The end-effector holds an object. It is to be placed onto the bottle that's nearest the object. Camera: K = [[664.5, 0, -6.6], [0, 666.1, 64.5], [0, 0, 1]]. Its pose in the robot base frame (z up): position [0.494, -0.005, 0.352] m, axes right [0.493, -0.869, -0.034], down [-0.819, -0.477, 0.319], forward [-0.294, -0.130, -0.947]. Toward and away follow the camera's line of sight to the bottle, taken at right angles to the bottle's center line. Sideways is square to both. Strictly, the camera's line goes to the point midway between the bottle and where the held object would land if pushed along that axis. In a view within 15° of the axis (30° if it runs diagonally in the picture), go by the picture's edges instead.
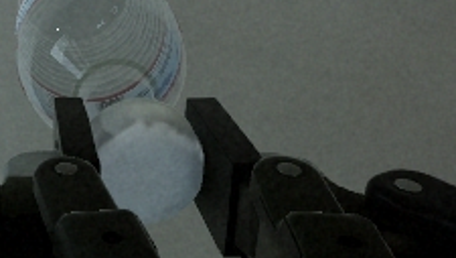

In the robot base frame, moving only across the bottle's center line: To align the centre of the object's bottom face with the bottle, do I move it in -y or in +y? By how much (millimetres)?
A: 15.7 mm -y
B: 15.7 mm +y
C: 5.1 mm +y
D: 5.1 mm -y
D

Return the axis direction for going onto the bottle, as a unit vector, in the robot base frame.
[0.00, 0.00, -1.00]

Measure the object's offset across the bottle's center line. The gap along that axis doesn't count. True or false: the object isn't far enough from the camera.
True

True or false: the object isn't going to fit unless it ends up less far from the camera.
False

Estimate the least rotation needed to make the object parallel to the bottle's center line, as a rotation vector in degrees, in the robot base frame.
[-1, 0, 0]

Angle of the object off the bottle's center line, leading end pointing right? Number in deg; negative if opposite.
-1

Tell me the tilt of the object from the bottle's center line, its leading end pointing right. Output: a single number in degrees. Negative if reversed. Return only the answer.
-1
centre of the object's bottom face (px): (136, 151)
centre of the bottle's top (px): (120, 113)
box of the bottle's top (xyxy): [83, 78, 157, 147]
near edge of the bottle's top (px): (108, 80)
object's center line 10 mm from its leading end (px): (144, 171)
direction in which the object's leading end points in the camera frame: [0.02, -0.33, 0.94]
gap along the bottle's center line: 39.1 mm
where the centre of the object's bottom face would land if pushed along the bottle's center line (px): (114, 93)
